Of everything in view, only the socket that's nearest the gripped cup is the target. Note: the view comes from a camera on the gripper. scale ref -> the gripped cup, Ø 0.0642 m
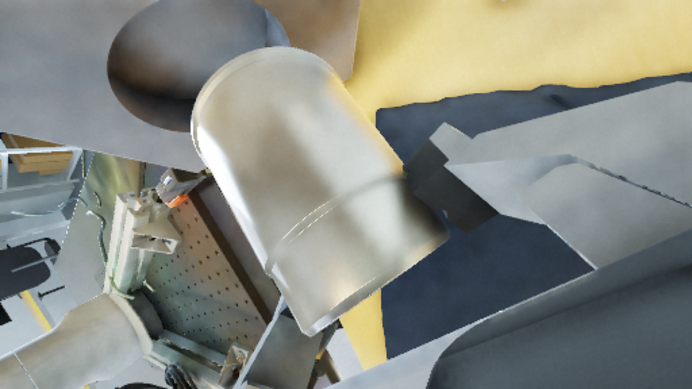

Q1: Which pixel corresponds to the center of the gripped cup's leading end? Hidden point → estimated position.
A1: x=283, y=132

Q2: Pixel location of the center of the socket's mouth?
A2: x=221, y=81

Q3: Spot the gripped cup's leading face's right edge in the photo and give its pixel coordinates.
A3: x=345, y=97

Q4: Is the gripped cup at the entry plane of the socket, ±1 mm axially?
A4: no

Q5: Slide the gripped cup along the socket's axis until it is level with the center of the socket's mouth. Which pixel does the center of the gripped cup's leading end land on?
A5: x=241, y=70

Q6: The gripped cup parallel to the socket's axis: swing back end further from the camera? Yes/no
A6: yes

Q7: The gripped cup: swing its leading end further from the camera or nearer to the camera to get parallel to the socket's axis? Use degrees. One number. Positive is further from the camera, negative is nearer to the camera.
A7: -25
